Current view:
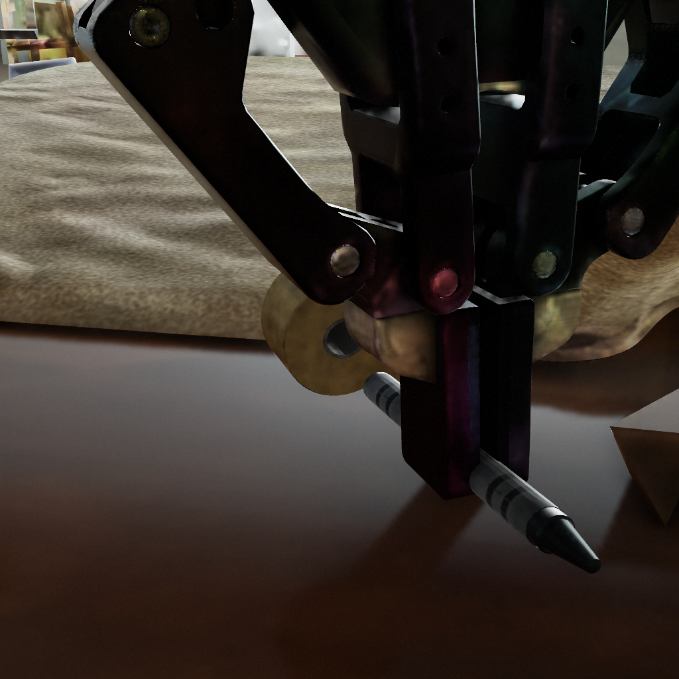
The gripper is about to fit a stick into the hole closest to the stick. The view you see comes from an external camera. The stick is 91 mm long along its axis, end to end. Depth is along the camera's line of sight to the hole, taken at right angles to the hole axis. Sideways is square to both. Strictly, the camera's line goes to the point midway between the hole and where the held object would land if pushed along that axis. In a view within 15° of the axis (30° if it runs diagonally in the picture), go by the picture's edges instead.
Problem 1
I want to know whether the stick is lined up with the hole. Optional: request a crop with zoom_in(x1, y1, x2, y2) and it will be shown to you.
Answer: zoom_in(290, 300, 430, 440)
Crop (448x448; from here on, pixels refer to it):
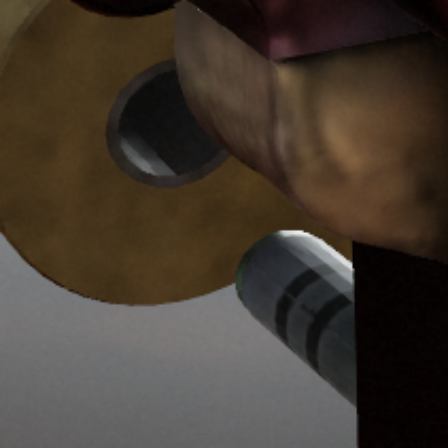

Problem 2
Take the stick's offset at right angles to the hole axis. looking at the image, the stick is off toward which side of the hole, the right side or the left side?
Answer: the left side

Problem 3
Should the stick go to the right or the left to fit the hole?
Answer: It should go to the right.

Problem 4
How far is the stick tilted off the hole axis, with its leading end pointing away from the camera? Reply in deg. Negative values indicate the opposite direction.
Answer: 6

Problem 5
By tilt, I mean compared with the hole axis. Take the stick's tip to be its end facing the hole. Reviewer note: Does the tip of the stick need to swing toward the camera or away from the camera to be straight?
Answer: The tip needs to swing 6° toward the camera.

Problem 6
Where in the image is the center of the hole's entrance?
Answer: (177, 123)

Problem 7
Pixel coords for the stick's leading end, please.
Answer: (280, 273)

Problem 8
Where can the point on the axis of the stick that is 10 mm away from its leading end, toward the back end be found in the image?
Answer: (333, 317)

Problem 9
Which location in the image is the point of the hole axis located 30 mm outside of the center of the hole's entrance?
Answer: (329, 281)

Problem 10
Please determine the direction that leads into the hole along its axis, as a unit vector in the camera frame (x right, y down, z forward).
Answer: [-0.36, -0.39, 0.85]

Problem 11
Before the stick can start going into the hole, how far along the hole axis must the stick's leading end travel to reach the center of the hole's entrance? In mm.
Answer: 26.5 mm

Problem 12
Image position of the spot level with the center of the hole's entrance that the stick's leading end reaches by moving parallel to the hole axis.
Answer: (150, 134)
